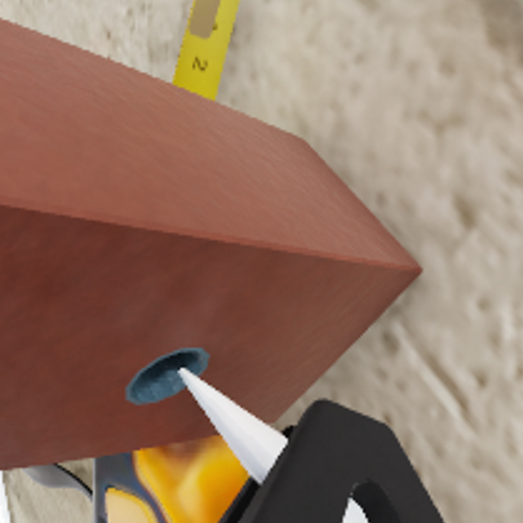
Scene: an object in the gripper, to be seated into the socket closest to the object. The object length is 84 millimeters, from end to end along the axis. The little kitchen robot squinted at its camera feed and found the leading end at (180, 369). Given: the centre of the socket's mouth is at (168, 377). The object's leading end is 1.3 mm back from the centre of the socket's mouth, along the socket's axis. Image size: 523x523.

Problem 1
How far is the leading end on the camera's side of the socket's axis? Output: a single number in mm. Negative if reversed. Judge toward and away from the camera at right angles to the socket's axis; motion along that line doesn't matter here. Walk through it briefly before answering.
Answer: Leading end at (180, 369), socket at (168, 377)
Gap along the axis ≈ 1.3 mm
Pushed straight in, it lands at (176, 363)
Its miss has a component of 8.1 px towards the camera
Scale that way ≈ 2.86 px/mm
Offset = 8.1 / 2.86 = 2.8 mm
Final answer: 2.8
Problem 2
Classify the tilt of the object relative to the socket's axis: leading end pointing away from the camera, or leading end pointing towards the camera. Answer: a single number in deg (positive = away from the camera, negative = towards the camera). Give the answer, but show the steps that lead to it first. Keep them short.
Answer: If it were straight, the object would be seen about 65° from end-on
It's seen about 82° from end-on
Its rear end leans 82 - 65 = 17° away from the camera, so its leading end points towards the camera
Final answer: -17
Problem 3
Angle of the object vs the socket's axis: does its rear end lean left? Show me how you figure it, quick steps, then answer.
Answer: Leading end at (180, 369)
10 mm back along its center line: (229, 418)
If it were straight, that would be at (214, 425)
The difference has a component of 17.0 px right
At about 6.97 px/mm, that's 17.0 / 6.97 = 2.4 mm
Its rear end leans asin(2.4 / 10) = 14° that way, so its leading end points left
Final answer: no
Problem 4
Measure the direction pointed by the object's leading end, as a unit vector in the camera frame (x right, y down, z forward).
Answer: [-0.72, -0.68, 0.15]
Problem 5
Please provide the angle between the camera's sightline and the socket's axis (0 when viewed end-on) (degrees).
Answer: 65
